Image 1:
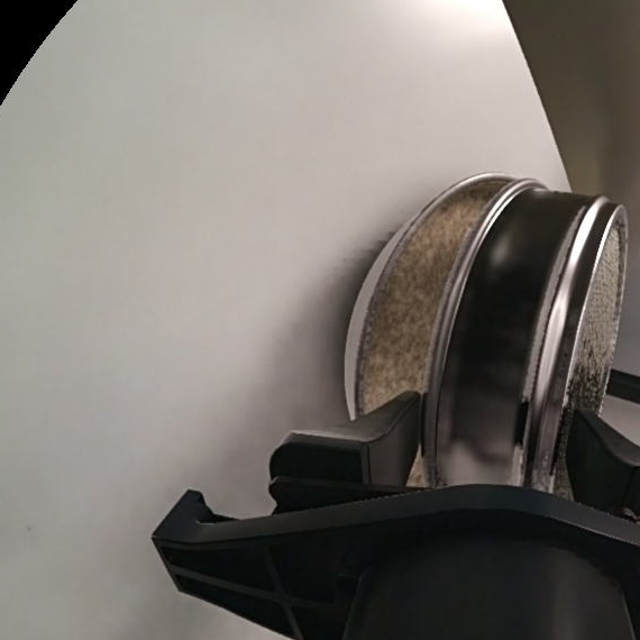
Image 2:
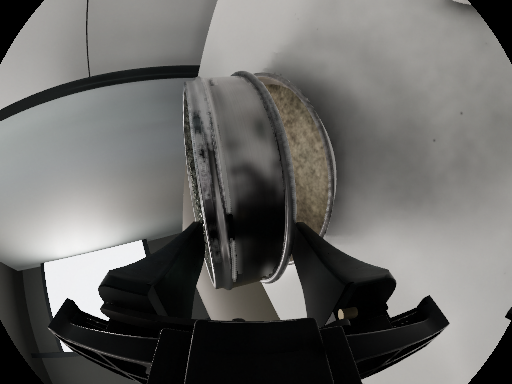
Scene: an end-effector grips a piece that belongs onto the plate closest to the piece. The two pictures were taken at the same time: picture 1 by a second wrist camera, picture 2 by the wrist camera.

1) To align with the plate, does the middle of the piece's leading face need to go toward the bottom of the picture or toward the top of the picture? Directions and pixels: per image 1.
up
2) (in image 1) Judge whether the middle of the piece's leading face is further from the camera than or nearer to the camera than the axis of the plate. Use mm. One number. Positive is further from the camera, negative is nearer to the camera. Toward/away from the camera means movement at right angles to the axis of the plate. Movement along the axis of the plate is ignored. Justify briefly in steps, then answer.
Image 1: leading end at [510, 366], plate at [490, 352]
Image 2: leading end at [240, 179], plate at [252, 172]
Let g be the gap along the axis, d the offset away from image 1's camera, and s the offset downward in image 1
s ≈ 4.4 mm
In image 1 it looks 13.1 mm out along the axis: 0.88 g + 0.48 d = 13.1
In image 2 it looks 4.1 mm across the axis (down is positive): -0.67 d - 0.74 s = 4.1
Solving: g = 20.9 mm, d = -11.0 mm
Answer: -11.0
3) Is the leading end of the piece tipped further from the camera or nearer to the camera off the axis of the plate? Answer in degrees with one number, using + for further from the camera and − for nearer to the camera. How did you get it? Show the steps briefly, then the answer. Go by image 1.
If it were straight, the piece would be seen about 64° from end-on
It's seen about 73° from end-on
Its back end leans 73 - 64 = 9° further from the camera, so its leading end points nearer to the camera
Answer: -9
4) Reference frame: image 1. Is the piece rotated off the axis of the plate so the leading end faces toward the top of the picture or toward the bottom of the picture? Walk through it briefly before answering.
Leading end at [510, 366]
30 mm back along its center line: [561, 376]
If it were straight, that would be at [558, 380]
The difference has a component of 4.6 px toward the top of the picture
At about 1.82 px/mm, that's 4.6 / 1.82 = 2.5 mm
Its back end leans asin(2.5 / 30) = 5° that way, so its leading end points toward the bottom of the picture
Answer: down
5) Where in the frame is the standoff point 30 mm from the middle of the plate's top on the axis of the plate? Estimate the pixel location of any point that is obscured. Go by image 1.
[534, 365]
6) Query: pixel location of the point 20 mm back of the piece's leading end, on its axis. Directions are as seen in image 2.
[221, 182]
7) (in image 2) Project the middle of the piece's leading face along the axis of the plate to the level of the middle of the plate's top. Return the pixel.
[257, 175]
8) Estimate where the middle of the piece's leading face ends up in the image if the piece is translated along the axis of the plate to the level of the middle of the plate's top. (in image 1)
[480, 357]
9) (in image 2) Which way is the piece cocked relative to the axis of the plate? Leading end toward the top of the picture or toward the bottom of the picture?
down
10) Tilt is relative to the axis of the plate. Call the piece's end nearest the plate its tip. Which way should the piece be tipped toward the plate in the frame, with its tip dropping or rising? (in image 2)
rising
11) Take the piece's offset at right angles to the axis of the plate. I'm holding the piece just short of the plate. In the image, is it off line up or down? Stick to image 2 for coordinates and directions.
down
